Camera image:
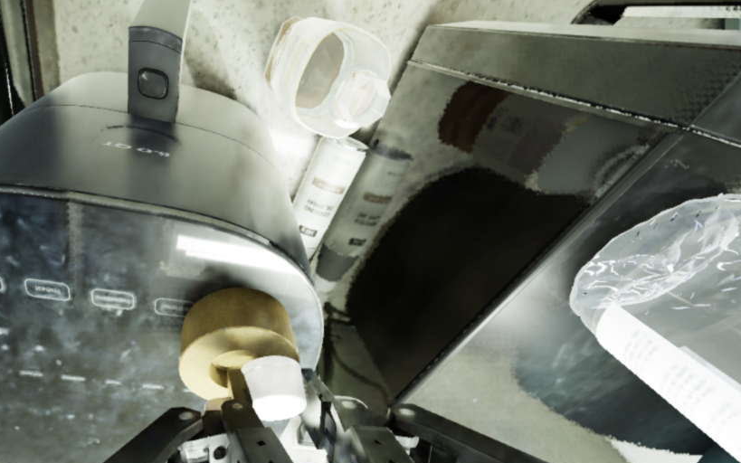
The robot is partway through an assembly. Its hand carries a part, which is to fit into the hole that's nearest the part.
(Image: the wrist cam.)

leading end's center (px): (269, 371)
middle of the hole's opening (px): (239, 371)
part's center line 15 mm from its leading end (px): (273, 400)
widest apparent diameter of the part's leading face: 61 px
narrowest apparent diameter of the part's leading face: 29 px
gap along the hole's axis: 4.3 mm
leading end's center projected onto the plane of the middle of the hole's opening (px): (268, 364)

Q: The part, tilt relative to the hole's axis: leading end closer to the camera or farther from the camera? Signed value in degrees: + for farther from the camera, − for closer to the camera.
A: -10

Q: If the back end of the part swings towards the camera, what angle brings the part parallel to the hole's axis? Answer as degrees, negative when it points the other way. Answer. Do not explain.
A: 10

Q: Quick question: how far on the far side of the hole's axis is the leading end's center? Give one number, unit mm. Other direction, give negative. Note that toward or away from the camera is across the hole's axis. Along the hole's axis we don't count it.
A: -2.7

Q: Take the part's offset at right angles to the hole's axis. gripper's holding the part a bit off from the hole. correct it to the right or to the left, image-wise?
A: to the left

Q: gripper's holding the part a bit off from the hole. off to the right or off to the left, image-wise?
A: to the right
